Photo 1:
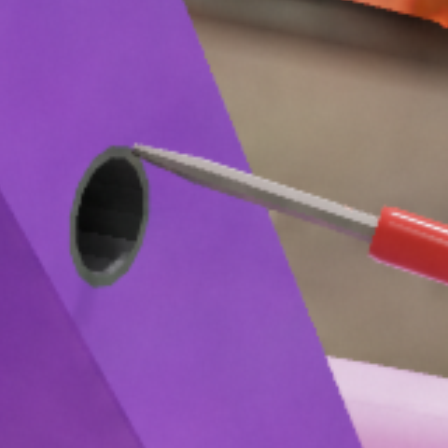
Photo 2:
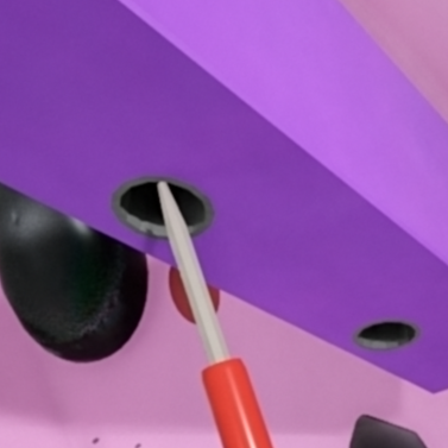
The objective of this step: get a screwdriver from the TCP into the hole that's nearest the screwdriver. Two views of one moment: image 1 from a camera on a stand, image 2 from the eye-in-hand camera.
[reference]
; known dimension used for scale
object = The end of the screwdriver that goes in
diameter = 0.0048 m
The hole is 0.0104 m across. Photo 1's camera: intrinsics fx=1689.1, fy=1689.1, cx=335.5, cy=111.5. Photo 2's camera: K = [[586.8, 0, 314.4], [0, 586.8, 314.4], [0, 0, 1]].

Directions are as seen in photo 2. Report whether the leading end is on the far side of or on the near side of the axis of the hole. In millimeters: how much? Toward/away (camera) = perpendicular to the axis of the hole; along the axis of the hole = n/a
6.0 mm to the near side

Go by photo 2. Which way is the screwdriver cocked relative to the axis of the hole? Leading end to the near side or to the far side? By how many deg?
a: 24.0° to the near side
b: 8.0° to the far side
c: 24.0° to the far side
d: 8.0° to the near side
d

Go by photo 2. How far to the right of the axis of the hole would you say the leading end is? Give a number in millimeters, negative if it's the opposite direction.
-0.5

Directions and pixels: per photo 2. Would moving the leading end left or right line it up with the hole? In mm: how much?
0.5 mm right

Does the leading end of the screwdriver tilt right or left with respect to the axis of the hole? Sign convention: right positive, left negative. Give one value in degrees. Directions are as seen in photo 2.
-20.8

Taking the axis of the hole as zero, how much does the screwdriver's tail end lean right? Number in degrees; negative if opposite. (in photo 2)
+20.8
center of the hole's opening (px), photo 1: [110, 216]
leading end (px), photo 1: [133, 149]
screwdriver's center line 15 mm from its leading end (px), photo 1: [298, 204]
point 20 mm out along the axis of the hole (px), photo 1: [317, 254]
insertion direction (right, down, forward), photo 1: [-0.89, -0.13, 0.43]
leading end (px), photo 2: [161, 184]
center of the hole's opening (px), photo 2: [163, 210]
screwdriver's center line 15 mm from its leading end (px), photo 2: [201, 304]
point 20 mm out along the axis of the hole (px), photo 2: [148, 359]
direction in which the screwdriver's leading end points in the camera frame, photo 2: [-0.34, -0.91, 0.25]
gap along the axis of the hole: 1.1 mm
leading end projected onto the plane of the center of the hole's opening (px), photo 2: [162, 176]
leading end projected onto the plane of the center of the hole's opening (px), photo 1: [122, 147]
